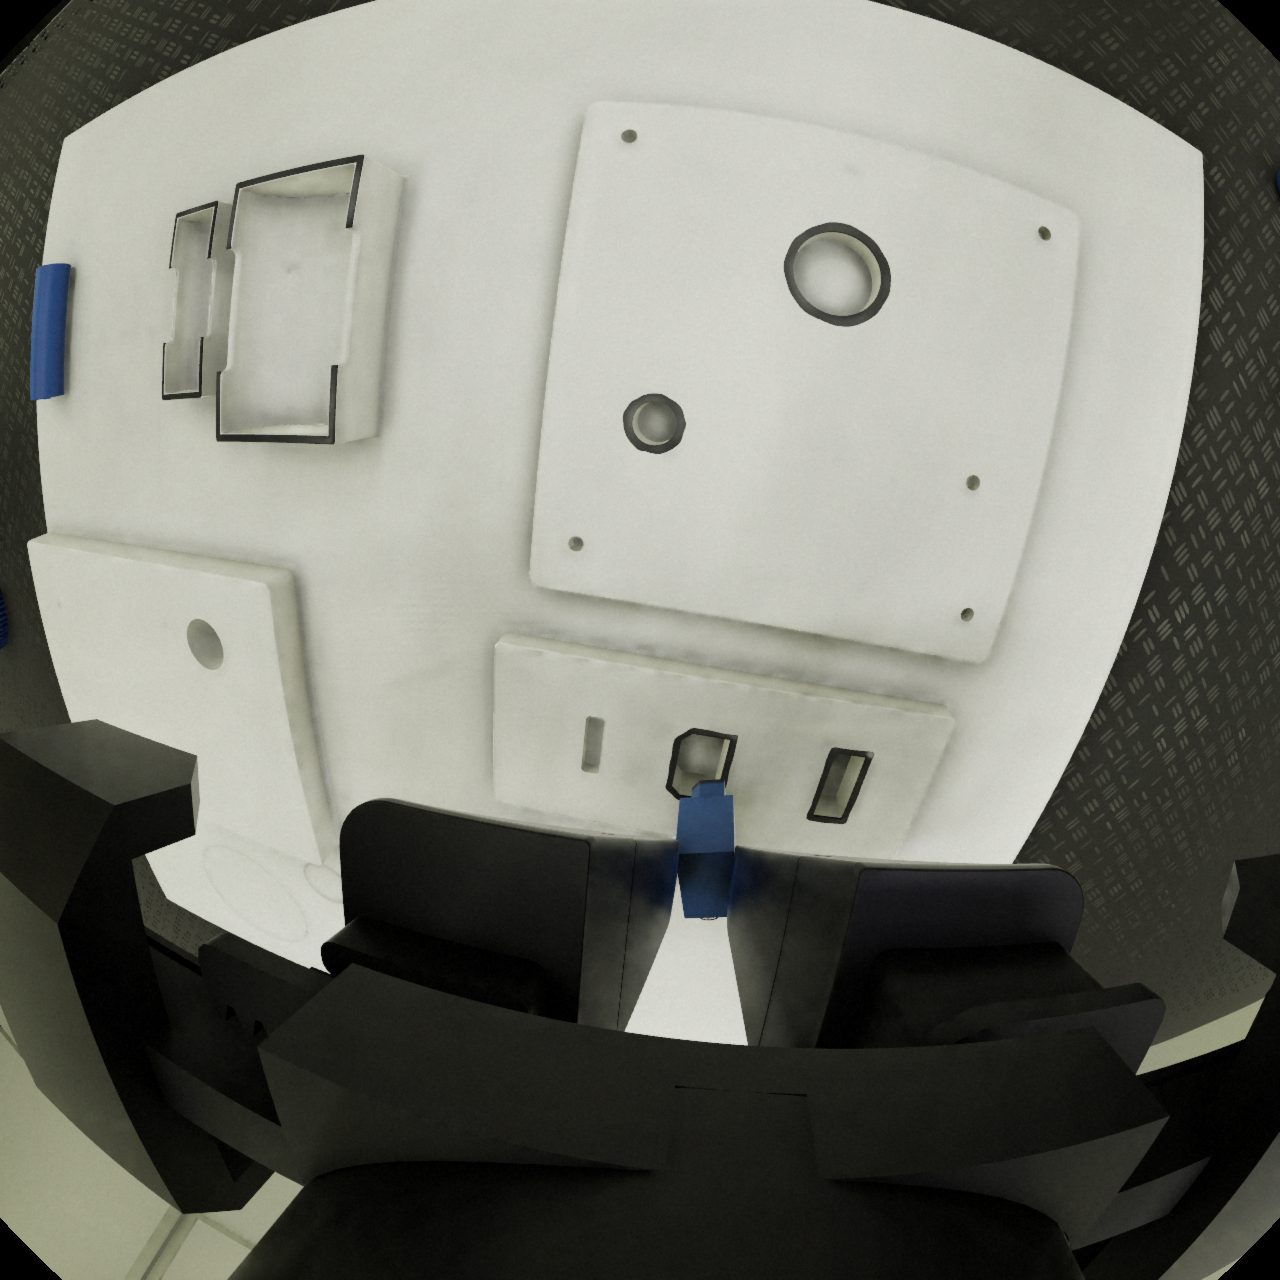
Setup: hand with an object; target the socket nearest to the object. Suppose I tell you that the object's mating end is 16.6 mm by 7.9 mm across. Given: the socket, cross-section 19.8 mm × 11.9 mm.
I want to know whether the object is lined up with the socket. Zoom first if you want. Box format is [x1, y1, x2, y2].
[570, 670, 840, 940]
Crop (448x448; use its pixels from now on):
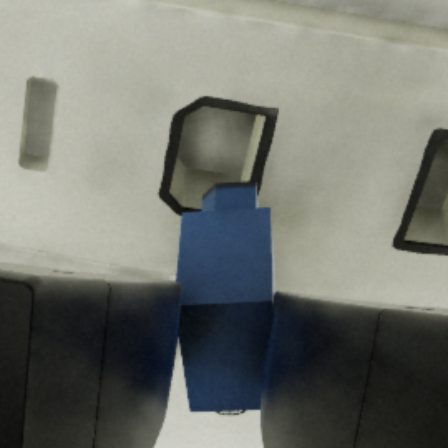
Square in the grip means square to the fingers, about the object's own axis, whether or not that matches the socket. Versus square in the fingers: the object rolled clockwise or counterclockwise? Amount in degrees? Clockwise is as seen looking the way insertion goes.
10 degrees counterclockwise
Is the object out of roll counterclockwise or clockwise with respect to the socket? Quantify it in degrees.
16 degrees counterclockwise
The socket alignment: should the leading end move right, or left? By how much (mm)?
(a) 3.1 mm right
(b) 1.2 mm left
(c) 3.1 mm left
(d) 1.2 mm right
c
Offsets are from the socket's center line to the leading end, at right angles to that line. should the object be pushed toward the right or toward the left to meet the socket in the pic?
toward the left
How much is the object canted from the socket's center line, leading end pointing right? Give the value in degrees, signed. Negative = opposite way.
0
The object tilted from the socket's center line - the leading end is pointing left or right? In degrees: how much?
0 degrees
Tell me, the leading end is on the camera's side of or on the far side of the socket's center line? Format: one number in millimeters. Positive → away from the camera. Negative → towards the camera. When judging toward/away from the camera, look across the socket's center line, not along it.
5.5
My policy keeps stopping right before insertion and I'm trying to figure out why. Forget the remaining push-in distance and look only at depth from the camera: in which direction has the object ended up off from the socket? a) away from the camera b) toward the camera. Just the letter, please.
a
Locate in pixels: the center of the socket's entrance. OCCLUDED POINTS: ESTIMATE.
x=214, y=163
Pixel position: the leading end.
x=233, y=226
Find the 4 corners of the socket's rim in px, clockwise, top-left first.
x=187, y=102, x=266, y=115, x=240, y=218, x=165, y=206
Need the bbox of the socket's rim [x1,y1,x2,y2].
[165, 102, 266, 218]
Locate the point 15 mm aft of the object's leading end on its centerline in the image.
x=231, y=297
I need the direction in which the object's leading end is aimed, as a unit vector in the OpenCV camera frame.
[0.11, -0.42, 0.90]
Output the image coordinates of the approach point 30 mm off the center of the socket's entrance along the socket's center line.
x=206, y=299
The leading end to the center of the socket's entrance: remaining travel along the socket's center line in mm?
8.2 mm
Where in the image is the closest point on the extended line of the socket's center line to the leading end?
x=212, y=196
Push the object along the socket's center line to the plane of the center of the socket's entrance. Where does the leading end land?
x=234, y=192
